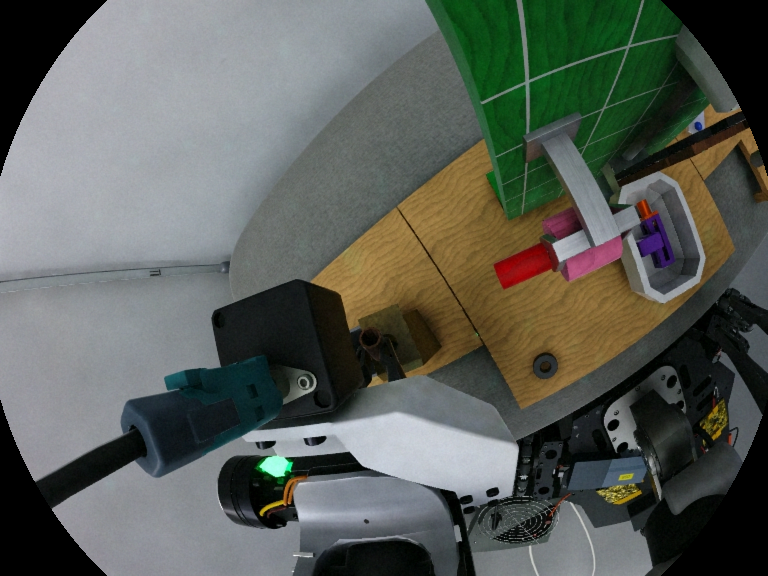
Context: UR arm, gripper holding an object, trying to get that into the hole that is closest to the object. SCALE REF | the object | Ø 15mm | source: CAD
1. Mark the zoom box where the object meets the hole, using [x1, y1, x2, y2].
[320, 310, 420, 410]
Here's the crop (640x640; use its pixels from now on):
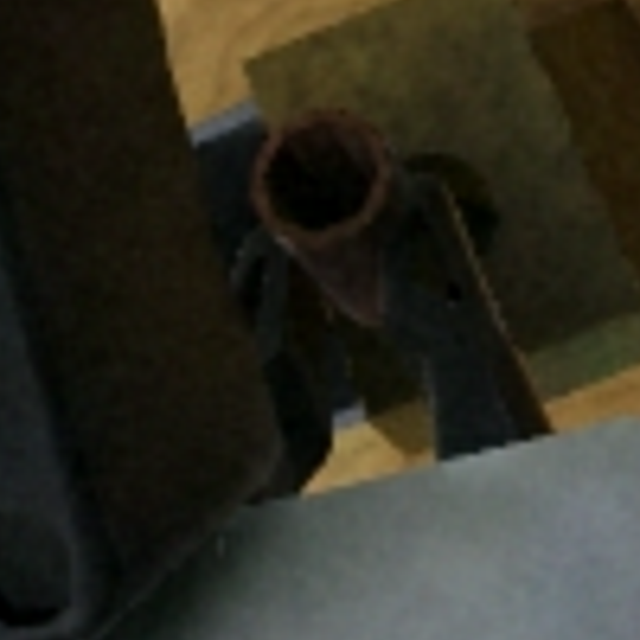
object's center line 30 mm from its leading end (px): (319, 175)
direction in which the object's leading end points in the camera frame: [0.24, 0.52, 0.82]
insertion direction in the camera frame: [0.19, 0.49, 0.85]

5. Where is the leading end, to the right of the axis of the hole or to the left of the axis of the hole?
left

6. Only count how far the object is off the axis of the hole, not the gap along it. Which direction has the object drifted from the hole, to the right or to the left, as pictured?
It has drifted to the left.
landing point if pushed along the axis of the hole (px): (396, 273)
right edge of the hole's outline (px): (497, 214)

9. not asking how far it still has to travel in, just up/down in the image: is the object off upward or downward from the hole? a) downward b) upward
a

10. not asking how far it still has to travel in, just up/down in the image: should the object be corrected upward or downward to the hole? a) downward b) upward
b

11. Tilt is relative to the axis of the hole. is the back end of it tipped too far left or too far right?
left

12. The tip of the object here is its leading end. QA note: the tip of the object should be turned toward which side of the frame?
Left
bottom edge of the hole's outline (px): (428, 284)
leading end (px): (392, 268)
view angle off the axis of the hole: 21°
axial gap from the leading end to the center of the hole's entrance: 2.3 mm
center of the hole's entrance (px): (428, 218)
